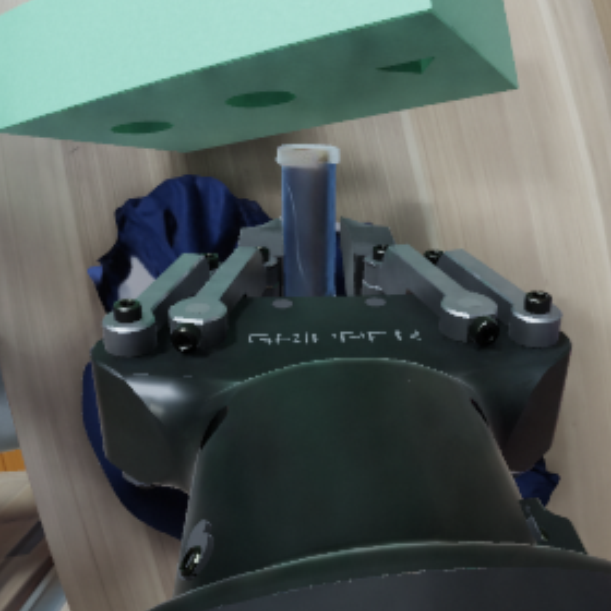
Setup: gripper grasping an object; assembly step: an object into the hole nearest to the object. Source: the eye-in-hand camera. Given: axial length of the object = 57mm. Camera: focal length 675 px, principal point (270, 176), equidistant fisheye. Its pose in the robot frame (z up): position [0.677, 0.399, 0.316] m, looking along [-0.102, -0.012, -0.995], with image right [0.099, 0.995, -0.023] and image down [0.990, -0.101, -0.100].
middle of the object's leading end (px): (307, 146)
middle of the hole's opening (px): (260, 99)
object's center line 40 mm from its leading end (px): (305, 264)
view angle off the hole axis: 78 deg
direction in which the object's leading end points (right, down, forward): [0.01, -0.99, -0.11]
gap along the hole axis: 16 mm
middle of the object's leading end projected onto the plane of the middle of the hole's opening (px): (302, 98)
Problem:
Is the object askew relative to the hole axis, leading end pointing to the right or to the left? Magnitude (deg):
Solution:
right, 7 deg
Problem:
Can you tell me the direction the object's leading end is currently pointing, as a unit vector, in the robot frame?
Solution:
[-0.97, 0.11, 0.21]
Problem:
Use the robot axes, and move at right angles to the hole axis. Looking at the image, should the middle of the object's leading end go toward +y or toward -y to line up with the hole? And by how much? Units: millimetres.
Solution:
-y, 14 mm
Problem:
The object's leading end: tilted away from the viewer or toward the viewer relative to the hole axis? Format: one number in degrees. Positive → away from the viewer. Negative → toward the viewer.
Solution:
-12
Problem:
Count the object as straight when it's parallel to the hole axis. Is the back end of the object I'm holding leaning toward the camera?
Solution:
No.
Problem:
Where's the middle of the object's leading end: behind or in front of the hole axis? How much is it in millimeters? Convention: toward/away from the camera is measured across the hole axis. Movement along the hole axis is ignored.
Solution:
Hard to tell from this view: probably between 3 mm in front and 11 mm behind. A closer look or another angle would help.
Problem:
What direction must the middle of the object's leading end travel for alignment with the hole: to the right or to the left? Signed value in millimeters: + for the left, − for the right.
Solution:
14
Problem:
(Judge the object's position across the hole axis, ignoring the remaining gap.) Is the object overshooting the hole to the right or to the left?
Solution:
right
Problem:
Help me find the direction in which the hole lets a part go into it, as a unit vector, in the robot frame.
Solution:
[-1.00, 0.00, 0.00]
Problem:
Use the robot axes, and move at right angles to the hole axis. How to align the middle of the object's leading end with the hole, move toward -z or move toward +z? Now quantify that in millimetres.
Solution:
Can't tell exactly from this view: somewhere between 2 mm -z and 12 mm +z. A closer look or another angle would help.
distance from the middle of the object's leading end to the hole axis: 15 mm
